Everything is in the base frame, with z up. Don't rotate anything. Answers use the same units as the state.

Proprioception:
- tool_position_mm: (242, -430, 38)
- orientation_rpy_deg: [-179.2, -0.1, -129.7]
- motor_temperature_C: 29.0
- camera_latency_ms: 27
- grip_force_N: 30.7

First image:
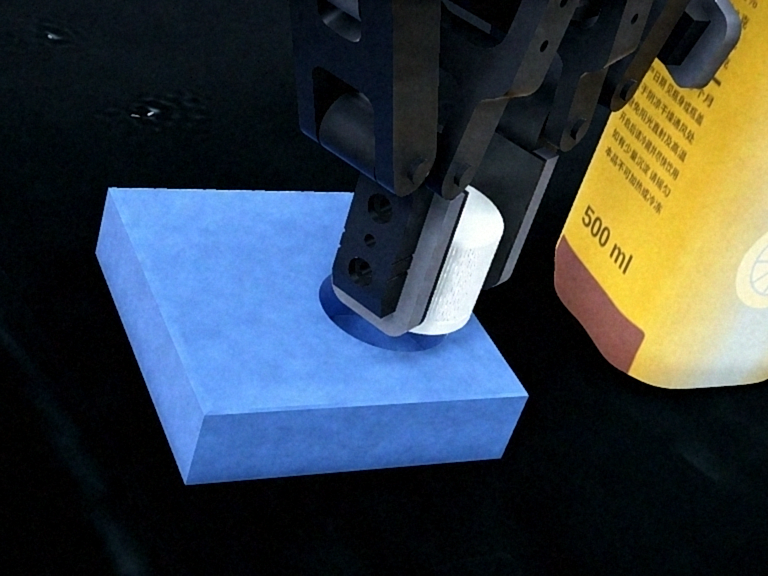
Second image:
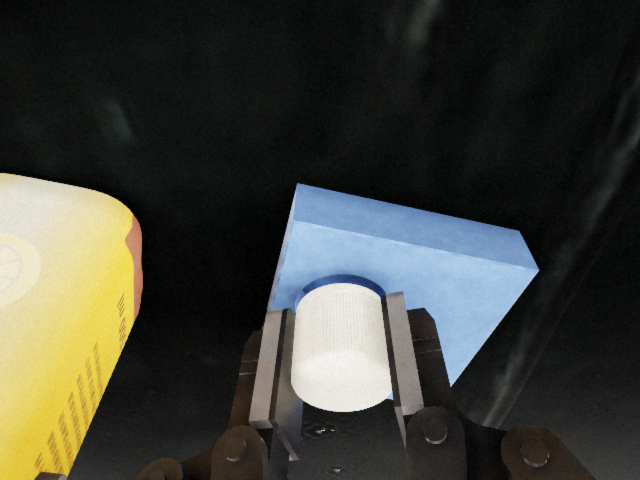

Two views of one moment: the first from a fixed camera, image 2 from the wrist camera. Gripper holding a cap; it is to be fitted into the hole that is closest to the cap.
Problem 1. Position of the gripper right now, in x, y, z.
(242, -430, 38)

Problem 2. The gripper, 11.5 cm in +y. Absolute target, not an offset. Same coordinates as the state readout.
(242, -315, 38)

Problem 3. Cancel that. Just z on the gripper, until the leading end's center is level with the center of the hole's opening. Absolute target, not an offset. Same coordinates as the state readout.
(242, -430, 30)
